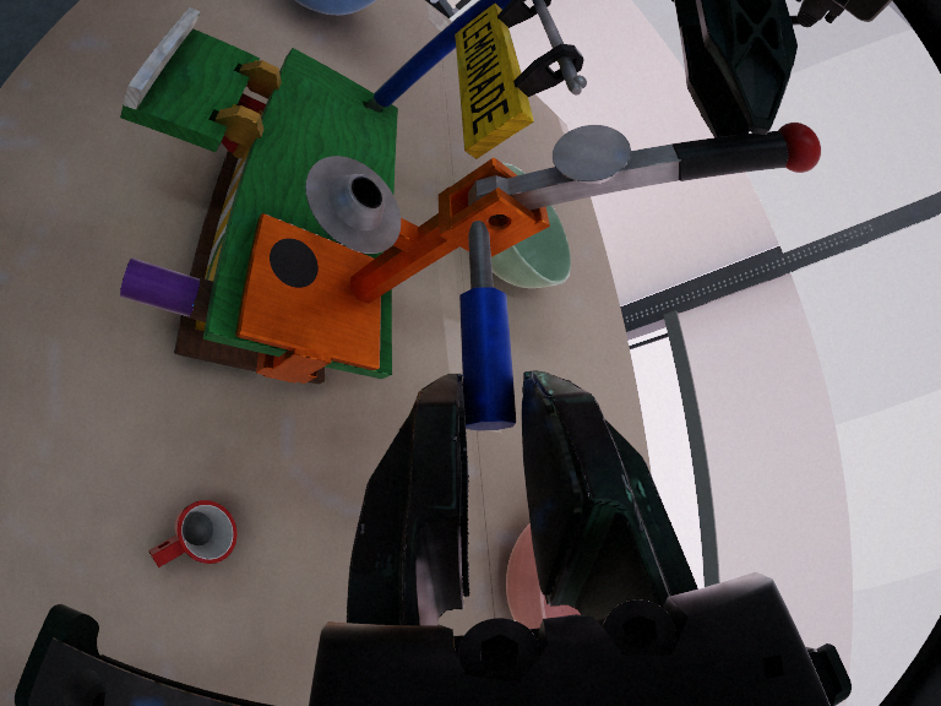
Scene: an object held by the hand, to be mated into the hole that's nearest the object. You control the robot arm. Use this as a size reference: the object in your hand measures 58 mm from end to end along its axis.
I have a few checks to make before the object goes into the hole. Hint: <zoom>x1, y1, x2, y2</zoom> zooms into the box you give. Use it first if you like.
<zoom>400, 140, 580, 320</zoom>
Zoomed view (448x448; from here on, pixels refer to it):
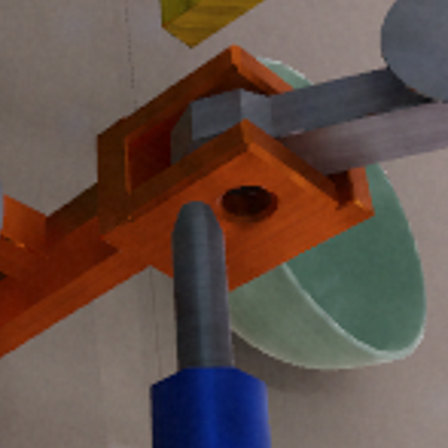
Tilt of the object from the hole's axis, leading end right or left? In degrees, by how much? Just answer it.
1° right
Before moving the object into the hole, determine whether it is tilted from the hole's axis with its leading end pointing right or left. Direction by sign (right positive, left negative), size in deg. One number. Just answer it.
1
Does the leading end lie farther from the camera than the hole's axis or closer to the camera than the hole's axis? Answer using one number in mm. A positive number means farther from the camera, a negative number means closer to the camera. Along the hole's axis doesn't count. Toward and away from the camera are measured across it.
-9.3
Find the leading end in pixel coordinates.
(195, 209)
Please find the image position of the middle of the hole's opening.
(246, 204)
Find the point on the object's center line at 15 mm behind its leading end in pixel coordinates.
(202, 317)
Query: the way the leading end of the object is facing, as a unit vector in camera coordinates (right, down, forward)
[-0.04, -0.94, 0.34]
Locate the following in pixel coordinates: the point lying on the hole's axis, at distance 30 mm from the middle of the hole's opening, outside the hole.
(270, 415)
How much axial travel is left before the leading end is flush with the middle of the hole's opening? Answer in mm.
6.9 mm
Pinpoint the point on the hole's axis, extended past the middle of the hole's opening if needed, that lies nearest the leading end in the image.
(251, 248)
